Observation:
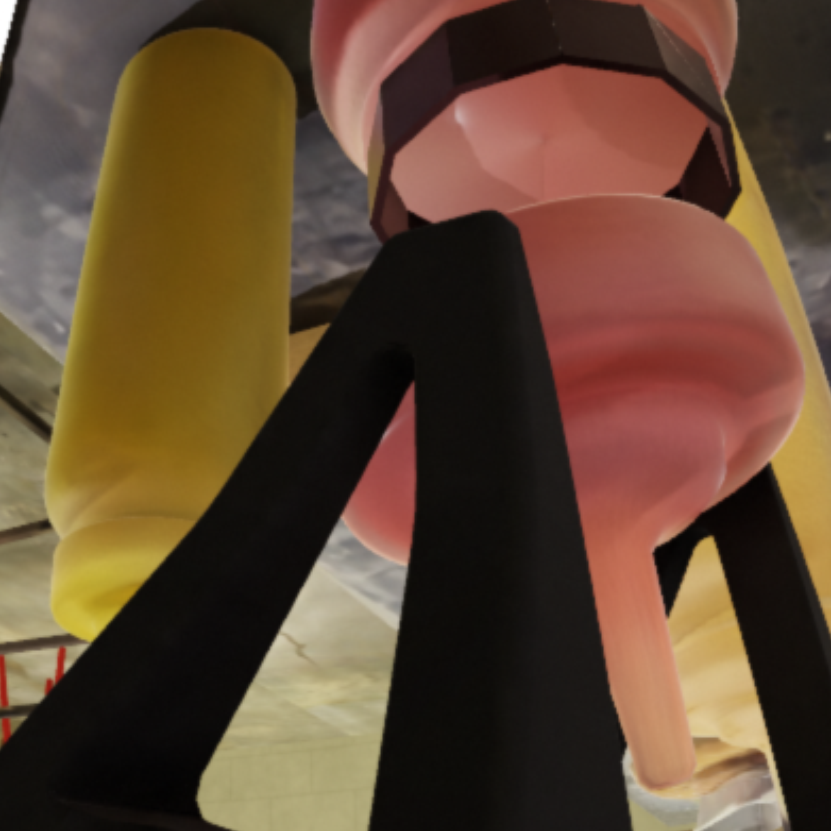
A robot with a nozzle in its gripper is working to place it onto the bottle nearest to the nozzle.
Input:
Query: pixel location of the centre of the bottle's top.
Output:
x=561, y=205

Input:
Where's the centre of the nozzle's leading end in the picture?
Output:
x=543, y=353

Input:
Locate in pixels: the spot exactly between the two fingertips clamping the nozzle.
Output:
x=604, y=343

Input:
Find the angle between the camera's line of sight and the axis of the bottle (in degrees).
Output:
47.2°

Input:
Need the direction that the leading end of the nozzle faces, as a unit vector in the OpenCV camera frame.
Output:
[-0.15, -0.78, 0.60]

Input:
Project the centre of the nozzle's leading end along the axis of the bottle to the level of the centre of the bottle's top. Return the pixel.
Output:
x=523, y=224

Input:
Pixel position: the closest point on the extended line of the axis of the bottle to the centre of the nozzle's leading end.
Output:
x=586, y=334

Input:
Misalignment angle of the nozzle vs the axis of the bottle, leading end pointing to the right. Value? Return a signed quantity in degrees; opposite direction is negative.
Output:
-6.8

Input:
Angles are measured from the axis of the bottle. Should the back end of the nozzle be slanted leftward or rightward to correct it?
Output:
It should be slanted leftward.

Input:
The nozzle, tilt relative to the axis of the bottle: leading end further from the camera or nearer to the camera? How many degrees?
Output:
Further, 1.3°

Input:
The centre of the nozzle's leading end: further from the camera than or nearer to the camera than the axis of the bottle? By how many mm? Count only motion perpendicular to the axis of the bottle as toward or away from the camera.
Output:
Further, 2 mm

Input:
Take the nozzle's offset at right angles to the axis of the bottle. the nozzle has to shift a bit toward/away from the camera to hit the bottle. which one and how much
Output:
toward, 2 mm

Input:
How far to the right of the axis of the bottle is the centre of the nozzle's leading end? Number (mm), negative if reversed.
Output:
-5

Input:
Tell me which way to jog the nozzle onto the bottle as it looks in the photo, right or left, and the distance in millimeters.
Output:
Right, 5 millimeters
